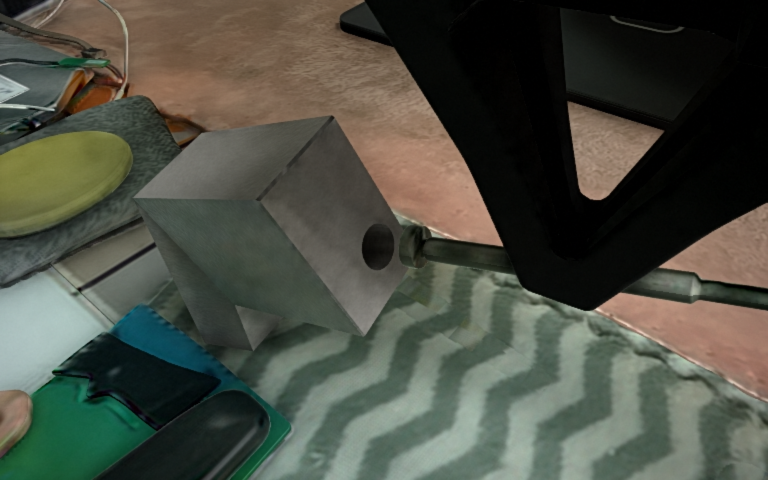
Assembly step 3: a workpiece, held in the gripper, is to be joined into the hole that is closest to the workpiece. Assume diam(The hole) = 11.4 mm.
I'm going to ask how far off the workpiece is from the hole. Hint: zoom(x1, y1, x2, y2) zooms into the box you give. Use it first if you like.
zoom(350, 160, 560, 370)
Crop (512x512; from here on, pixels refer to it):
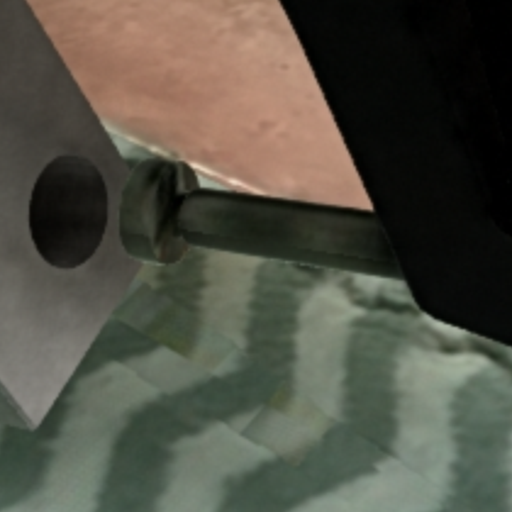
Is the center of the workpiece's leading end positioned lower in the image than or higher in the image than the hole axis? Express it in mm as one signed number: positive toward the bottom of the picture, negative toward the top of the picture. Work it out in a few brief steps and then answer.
Leading end at [139, 208], hole at [69, 211]
Gap along the axis ≈ 6.9 mm
Pushed straight in, it lands at [86, 203]
Its miss has a component of 9.2 px toward the top of the picture
Scale that way ≈ 10.08 px/mm
Offset = 9.2 / 10.08 = 0.9 mm
=> -0.9
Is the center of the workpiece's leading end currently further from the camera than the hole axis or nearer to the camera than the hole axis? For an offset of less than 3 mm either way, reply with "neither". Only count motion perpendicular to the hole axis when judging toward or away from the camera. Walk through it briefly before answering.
Leading end at [139, 208], hole at [69, 211]
Gap along the axis ≈ 6.9 mm
Pushed straight in, it lands at [86, 203]
Its miss has a component of 16.1 px further from the camera
Scale that way ≈ 6.81 px/mm
Offset = 16.1 / 6.81 = 2.4 mm
=> neither
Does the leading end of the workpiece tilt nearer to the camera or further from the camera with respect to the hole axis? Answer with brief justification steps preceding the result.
Leading end at [139, 208]
20 mm back along its center line: [332, 237]
If it were straight, that would be at [316, 223]
The difference has a component of 19.9 px further from the camera
At about 6.19 px/mm, that's 19.9 / 6.19 = 3.2 mm
Its tail end leans asin(3.2 / 20) = 9° that way, so its leading end points nearer to the camera
=> nearer
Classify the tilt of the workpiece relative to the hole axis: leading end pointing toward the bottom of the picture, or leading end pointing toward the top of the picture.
up
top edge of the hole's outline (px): [74, 153]
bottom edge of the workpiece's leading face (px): [132, 260]
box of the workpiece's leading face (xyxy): [111, 156, 166, 259]
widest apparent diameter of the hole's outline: 117 px
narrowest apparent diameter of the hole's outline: 79 px
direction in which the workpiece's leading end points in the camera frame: [-0.83, -0.12, 0.55]
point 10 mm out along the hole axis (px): [147, 218]
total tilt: 10 degrees
